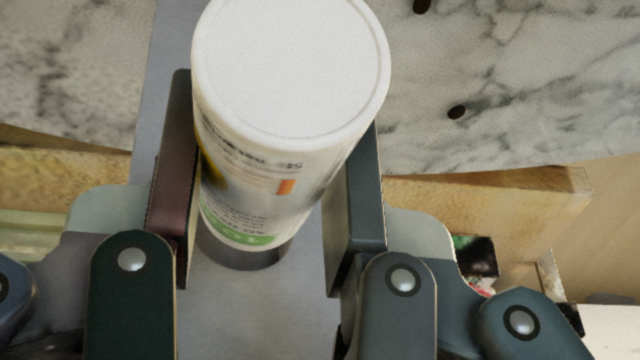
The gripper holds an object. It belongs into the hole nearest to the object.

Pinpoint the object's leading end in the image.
(254, 197)
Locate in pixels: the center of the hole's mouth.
(242, 223)
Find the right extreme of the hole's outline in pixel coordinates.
(292, 241)
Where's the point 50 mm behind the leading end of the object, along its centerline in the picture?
(272, 132)
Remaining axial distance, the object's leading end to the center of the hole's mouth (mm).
14 mm
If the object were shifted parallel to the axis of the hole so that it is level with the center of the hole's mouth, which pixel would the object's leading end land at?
(243, 225)
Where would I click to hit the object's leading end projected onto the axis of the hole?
(253, 195)
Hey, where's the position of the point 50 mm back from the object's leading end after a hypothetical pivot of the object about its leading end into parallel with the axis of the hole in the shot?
(306, 58)
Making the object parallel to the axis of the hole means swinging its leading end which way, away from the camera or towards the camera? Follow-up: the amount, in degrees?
Towards, 22°
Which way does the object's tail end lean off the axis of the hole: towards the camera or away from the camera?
Towards
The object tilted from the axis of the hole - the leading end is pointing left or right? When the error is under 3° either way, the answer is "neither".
neither
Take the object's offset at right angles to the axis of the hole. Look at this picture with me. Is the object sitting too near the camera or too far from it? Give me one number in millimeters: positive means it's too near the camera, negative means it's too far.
+1 mm
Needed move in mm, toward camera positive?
-1 mm
